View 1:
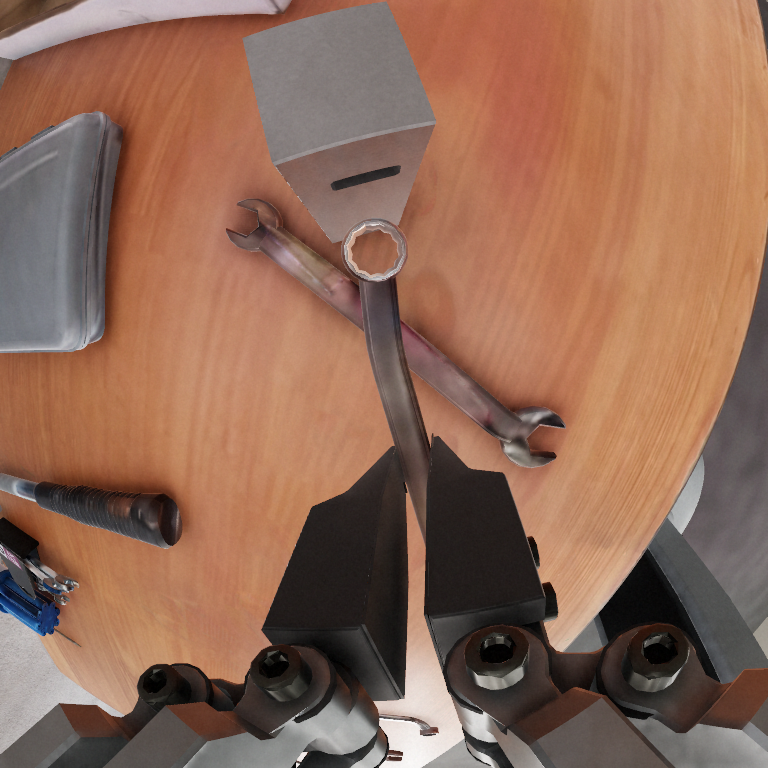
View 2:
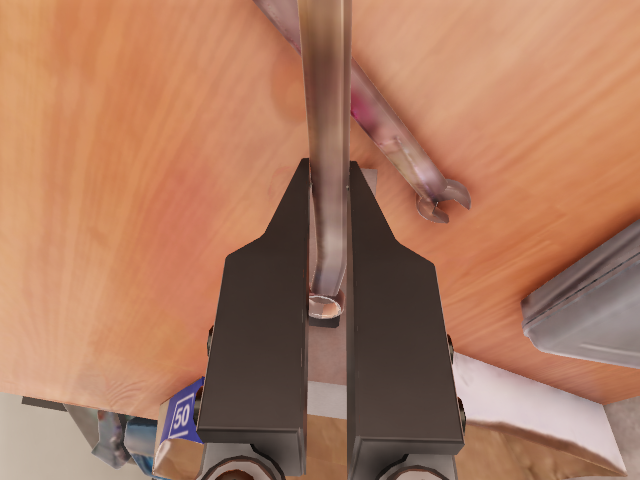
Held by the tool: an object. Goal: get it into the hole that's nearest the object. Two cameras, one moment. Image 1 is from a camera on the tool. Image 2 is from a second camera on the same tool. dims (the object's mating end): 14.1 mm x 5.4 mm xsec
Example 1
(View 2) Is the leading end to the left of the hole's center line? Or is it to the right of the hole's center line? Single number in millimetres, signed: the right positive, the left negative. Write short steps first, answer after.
Leading end at (321, 312), hole at (315, 316)
Gap along the axis ≈ 10.9 mm
Pushed straight in, it lands at (322, 328)
Its miss has a component of 5.7 px to the right
Scale that way ≈ 2.99 px/mm
Offset = 5.7 / 2.99 = 1.9 mm
Answer: 1.9

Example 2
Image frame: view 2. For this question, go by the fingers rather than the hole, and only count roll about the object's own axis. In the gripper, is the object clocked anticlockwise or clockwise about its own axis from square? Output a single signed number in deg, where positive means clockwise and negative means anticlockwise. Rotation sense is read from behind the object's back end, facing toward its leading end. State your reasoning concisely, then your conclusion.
Across its leading end, its midline runs from (307, 311) to (335, 314)
Square in the fingers, that would run from (307, 312) to (335, 312)
So it's rolled about 7° clockwise
Answer: 7

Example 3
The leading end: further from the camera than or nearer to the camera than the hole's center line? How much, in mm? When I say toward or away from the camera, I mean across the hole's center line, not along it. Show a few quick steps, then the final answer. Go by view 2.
View 2: leading end at (321, 312), hole at (315, 316)
View 1: leading end at (365, 220), hole at (365, 177)
Let g be the gap along the axis, d the offset away from view 2's camera, and s the offset to the right in view 2
s ≈ 1.9 mm
In view 2 it looks 0.9 mm out along the axis: 0.48 g + 0.88 d - 0.01 s = 0.9
In view 1 it looks 8.9 mm out along the axis: 0.95 g + 0.31 d + 0.04 s = 8.9
Solving: g = 10.9 mm, d = -4.9 mm
Answer: nearer, 4.9 mm

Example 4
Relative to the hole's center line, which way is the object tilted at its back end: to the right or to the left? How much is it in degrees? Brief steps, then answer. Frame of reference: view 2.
Leading end at (321, 312)
50 mm back along its center line: (315, 202)
If it were straight, that would be at (314, 203)
The difference has a component of 0.5 px to the right
At about 4.48 px/mm, that's 0.5 / 4.48 = 0.1 mm
Its back end leans asin(0.1 / 50) = 0° that way
Answer: 0 deg
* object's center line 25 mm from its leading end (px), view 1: (397, 330)
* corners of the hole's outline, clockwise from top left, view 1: (329, 182), (401, 164), (399, 174), (333, 191)
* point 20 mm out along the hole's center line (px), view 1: (389, 258)
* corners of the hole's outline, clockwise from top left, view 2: (294, 303), (341, 309), (338, 329), (290, 323)
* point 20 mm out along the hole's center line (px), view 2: (313, 284)
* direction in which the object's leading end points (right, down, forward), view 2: [0.03, 0.62, 0.78]
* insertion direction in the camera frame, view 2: [0.03, 0.62, 0.78]
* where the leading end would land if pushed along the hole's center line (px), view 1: (352, 175)

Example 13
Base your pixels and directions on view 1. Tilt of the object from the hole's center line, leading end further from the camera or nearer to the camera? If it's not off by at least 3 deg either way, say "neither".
neither
